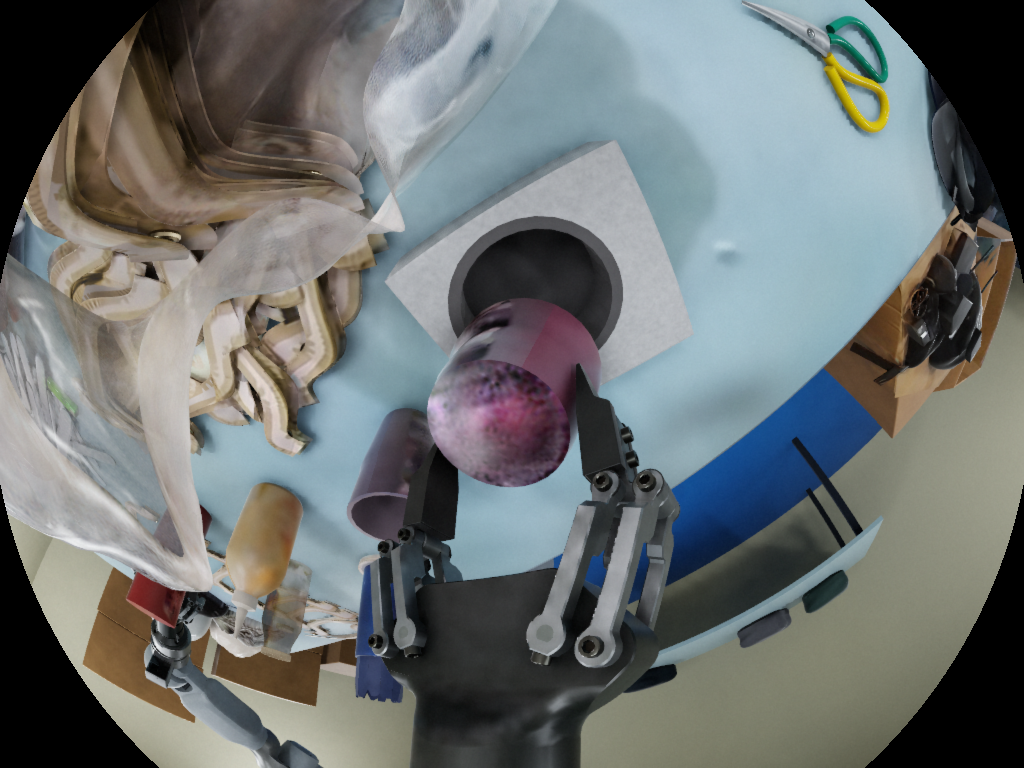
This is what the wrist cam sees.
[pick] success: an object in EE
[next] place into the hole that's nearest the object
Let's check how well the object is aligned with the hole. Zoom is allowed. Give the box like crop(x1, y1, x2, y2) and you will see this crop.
crop(280, 80, 680, 480)
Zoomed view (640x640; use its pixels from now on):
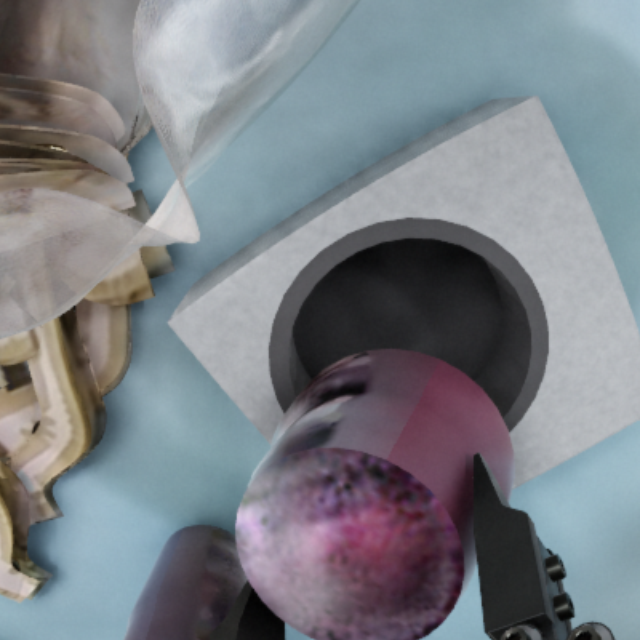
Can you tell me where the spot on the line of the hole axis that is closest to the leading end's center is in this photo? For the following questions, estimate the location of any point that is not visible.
[421, 379]
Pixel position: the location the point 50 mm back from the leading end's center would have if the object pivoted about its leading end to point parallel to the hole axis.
[416, 567]
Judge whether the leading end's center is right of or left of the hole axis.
left
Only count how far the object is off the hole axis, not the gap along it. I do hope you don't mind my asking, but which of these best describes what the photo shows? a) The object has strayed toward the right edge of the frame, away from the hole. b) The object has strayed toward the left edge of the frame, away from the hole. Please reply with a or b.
b
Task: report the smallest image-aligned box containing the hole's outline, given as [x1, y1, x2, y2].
[288, 239, 531, 463]
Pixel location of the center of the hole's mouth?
[413, 360]
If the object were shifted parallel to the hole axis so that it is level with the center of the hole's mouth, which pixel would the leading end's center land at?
[389, 442]
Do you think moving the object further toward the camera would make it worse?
No
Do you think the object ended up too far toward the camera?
No
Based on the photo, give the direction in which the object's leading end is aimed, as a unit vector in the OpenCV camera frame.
[0.25, -0.42, 0.87]
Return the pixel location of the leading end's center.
[394, 466]
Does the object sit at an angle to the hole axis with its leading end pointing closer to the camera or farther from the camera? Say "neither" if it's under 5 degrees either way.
farther
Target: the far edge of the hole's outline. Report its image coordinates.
[439, 458]
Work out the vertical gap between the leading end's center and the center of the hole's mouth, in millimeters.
15.9 mm
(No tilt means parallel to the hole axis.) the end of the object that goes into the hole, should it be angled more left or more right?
left
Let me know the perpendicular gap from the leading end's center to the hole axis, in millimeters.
33.8 mm
